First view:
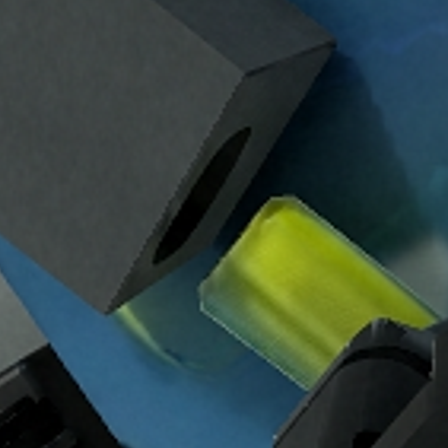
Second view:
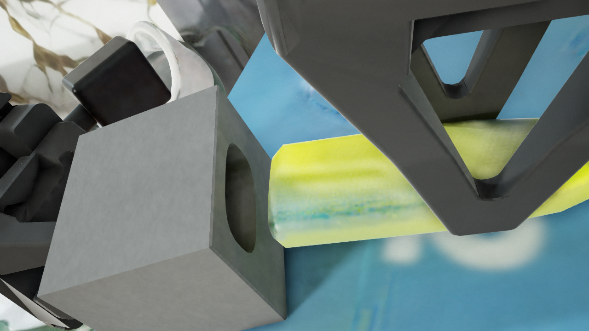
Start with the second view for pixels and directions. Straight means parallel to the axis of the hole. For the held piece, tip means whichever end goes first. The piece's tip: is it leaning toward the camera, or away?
toward
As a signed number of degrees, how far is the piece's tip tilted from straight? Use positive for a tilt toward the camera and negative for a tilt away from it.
+4°
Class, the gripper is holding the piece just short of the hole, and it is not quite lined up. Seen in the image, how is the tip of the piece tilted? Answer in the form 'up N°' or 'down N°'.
up 10°
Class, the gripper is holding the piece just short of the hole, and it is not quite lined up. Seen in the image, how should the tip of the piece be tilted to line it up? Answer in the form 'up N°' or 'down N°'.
down 10°
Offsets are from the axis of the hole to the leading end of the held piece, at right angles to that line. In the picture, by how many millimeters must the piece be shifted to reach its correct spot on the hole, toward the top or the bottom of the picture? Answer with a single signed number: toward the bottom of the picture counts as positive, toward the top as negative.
-2.5 mm
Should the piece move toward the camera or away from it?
away
